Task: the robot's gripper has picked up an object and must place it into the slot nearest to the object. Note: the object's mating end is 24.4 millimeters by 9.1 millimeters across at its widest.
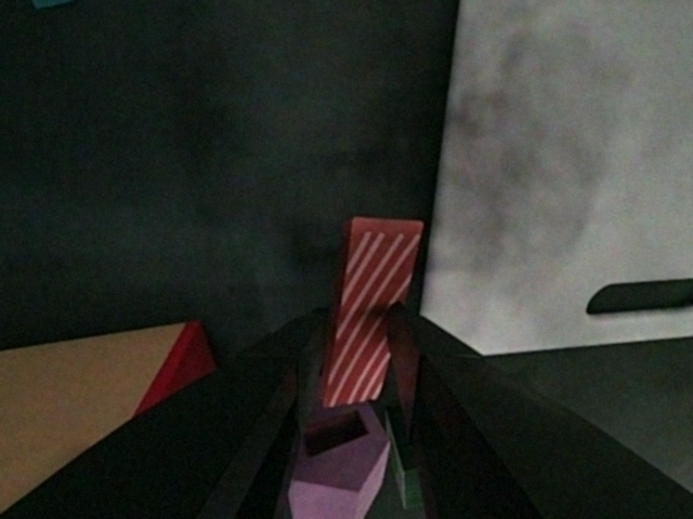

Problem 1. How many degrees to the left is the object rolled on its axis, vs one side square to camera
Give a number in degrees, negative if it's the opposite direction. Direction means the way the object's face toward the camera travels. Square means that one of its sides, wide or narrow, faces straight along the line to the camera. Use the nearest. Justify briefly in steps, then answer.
Across its leading end, its midline runs from (321, 399) to (374, 390)
Square to the camera, that would run from (321, 387) to (376, 402)
So it's rolled about 28° to the right
Answer: -28
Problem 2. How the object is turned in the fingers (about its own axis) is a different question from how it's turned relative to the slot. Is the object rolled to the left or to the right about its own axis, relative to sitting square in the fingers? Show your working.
Across its leading end, its midline runs from (321, 399) to (374, 390)
Square in the fingers, that would run from (320, 390) to (376, 398)
So it's rolled about 20° to the right
Answer: Right
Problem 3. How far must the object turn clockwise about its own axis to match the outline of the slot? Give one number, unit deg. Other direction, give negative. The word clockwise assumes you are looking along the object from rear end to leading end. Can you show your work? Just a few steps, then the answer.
Across its leading end, its midline runs from (321, 399) to (374, 390)
Matched to the slot, that would run from (321, 402) to (373, 387)
So it's rolled about 6° clockwise
Answer: -6
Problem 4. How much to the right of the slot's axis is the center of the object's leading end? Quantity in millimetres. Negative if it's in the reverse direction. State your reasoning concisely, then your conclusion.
Leading end at (348, 394), slot at (335, 431)
Gap along the axis ≈ 22.1 mm
Pushed straight in, it lands at (344, 429)
Its miss has a component of 9.4 px to the right
Scale that way ≈ 2.17 px/mm
Offset = 9.4 / 2.17 = 4.3 mm
Answer: 4.3
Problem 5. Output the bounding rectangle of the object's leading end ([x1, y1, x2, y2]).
[318, 382, 378, 409]
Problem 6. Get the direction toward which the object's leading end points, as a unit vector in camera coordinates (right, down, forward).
[-0.14, 0.91, 0.40]
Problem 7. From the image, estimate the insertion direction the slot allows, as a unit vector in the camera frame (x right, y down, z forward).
[-0.07, 0.92, 0.38]
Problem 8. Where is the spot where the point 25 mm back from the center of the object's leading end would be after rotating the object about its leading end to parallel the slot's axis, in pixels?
(353, 349)
